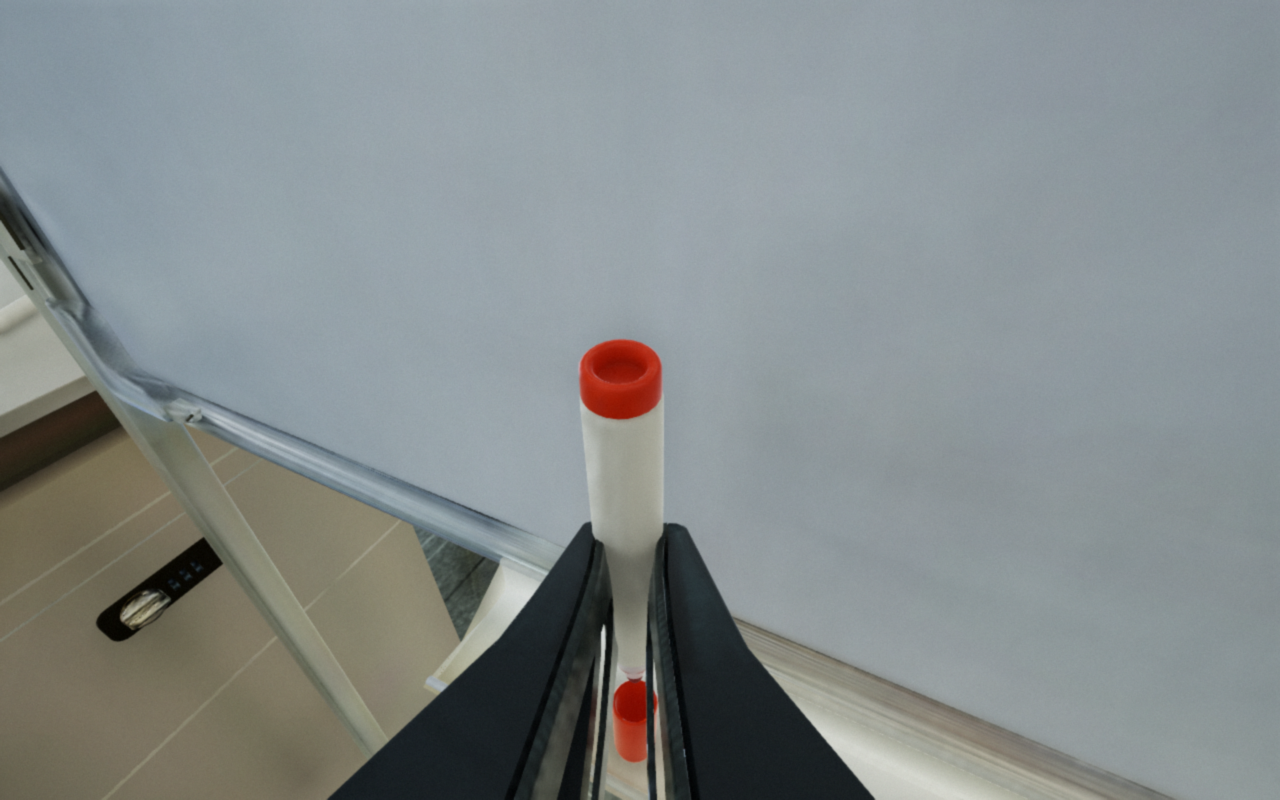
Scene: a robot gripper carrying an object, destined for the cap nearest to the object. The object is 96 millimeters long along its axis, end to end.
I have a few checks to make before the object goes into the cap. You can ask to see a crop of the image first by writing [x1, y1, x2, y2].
[530, 600, 710, 780]
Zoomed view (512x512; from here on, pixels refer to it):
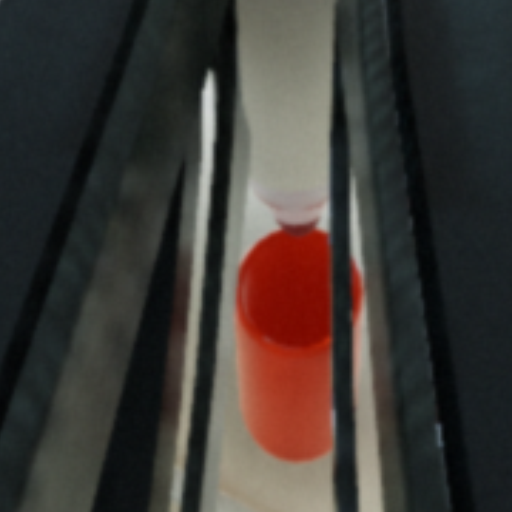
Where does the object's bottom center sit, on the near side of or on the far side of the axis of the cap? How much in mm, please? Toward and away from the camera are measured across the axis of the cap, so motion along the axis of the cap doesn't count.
4 mm to the far side
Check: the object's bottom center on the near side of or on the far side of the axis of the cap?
Far side
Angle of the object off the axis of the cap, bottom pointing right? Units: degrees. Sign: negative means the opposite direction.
0
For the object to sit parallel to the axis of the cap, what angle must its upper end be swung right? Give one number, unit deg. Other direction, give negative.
0
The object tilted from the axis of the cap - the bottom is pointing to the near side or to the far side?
Far side
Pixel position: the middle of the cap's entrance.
[298, 288]
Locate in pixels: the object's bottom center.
[298, 226]
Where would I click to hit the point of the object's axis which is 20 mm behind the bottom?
[293, 119]
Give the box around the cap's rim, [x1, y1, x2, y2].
[243, 232, 352, 346]
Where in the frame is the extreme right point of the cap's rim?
[353, 286]
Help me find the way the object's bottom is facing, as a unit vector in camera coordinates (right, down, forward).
[0.01, 0.73, 0.69]
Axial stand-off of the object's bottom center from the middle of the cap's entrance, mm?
3 mm
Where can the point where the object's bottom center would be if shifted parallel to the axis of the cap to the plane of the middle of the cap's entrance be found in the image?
[299, 244]
